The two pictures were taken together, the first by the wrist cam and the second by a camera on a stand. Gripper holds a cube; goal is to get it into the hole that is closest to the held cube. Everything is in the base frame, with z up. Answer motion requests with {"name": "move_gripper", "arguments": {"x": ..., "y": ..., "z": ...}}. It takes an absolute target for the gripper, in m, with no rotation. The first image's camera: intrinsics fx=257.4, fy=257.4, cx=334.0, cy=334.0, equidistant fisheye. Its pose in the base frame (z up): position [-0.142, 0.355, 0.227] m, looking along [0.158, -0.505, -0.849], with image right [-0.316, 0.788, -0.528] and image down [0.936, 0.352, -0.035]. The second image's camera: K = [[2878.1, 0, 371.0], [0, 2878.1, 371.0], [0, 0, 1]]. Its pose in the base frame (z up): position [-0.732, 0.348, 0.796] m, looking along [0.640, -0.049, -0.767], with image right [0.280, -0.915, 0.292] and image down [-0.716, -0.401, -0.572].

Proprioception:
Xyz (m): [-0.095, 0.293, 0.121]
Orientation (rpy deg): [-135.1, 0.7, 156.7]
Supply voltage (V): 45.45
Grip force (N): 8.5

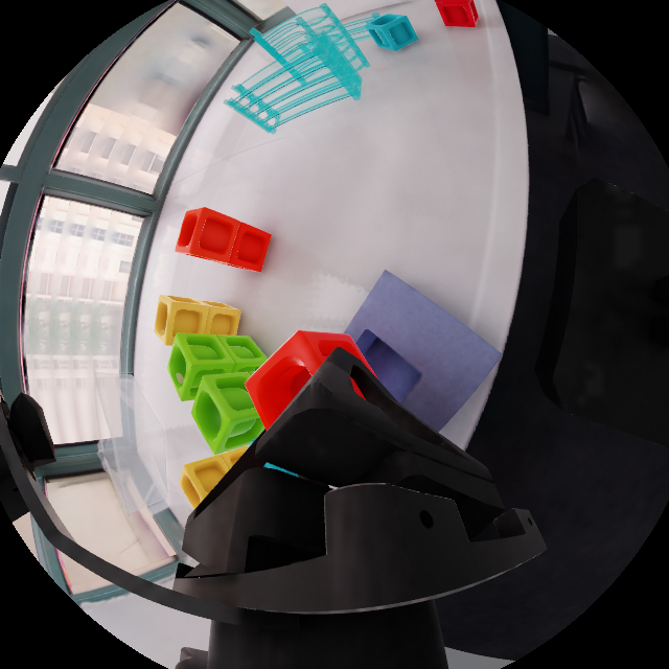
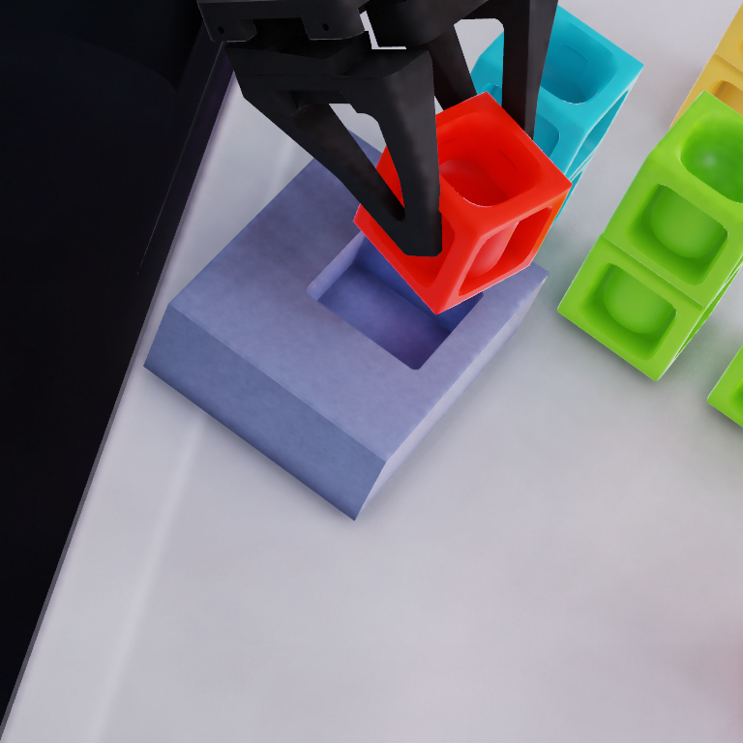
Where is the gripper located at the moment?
[-0.095, 0.293, 0.121]
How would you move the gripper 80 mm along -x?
{"name": "move_gripper", "arguments": {"x": -0.175, "y": 0.293, "z": 0.121}}
